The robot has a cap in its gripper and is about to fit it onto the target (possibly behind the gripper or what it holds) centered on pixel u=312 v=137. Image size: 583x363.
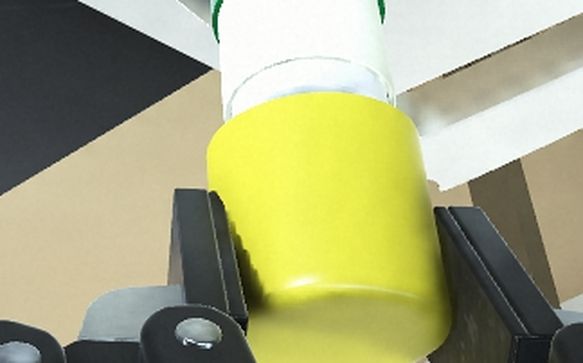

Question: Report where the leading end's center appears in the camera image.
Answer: [312, 151]

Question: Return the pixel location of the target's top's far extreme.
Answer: [317, 183]

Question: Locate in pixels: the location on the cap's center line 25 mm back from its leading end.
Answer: [331, 309]

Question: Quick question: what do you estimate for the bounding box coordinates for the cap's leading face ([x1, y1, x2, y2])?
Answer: [206, 90, 419, 204]

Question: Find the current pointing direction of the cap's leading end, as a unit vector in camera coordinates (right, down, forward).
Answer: [-0.01, -0.78, 0.63]

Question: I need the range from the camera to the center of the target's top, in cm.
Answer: 18.1 cm

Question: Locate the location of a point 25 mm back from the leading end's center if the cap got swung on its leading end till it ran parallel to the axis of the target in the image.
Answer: [330, 301]

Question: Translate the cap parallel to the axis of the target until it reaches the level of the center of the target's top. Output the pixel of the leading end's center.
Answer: [307, 115]

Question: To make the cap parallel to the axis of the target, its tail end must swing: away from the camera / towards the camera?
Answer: Towards

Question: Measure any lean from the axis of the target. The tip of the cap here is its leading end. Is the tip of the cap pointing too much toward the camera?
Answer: Yes

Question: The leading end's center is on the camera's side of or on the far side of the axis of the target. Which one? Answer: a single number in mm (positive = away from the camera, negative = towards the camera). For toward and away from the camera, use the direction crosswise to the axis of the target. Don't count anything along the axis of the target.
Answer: -5.5

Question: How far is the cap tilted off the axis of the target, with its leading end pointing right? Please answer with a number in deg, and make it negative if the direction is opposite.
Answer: -0.3
